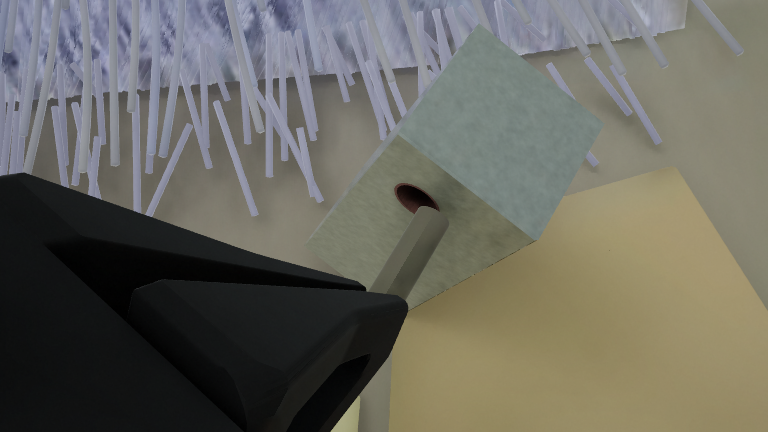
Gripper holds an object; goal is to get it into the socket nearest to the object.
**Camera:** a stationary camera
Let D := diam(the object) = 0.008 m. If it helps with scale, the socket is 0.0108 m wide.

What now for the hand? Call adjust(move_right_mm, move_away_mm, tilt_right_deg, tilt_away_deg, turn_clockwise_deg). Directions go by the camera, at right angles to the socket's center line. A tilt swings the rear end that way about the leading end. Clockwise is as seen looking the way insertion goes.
adjust(-5.2, 4.7, -3, -6, 0)
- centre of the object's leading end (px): (434, 215)
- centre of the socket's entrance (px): (416, 201)
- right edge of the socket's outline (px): (436, 214)
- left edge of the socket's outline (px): (397, 188)
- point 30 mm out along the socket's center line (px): (347, 302)
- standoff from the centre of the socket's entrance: 3.1 mm
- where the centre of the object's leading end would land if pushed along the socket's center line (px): (441, 205)
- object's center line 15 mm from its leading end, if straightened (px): (400, 266)
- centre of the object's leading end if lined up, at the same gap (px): (410, 210)
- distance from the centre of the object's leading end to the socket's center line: 7.1 mm
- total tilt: 7°
